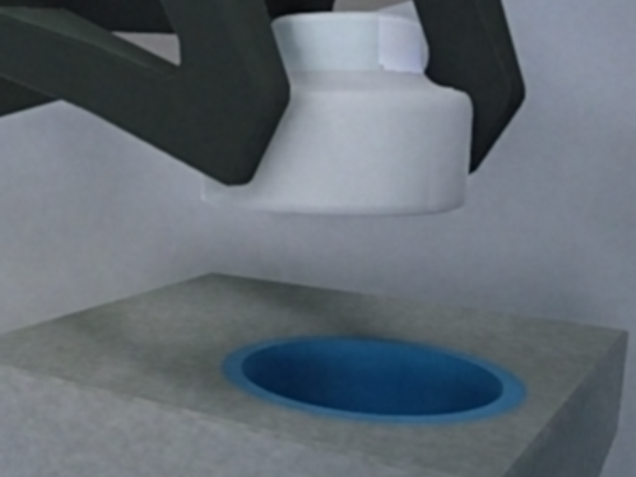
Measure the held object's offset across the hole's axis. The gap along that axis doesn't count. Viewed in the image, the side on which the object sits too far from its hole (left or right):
Left

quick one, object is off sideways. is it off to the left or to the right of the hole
to the left

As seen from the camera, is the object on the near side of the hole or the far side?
near

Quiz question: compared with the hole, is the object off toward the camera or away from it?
Toward it
